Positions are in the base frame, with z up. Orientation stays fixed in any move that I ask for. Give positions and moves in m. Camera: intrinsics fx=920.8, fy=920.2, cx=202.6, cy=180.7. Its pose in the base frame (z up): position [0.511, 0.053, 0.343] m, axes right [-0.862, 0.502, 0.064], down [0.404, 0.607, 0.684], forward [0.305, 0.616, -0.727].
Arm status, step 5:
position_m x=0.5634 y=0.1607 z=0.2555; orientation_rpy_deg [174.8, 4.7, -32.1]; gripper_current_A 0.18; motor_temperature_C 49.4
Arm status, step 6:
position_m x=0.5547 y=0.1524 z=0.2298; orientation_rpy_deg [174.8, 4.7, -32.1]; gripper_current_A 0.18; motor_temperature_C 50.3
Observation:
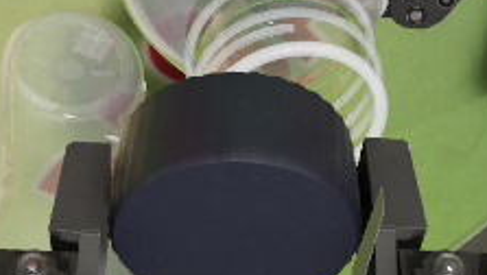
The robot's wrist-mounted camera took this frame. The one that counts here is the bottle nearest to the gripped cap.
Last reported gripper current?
0.18 A

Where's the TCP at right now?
x=0.5547 y=0.1524 z=0.2298

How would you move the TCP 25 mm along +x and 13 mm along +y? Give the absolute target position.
x=0.5797 y=0.1654 z=0.2298

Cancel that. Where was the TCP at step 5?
x=0.5634 y=0.1607 z=0.2555
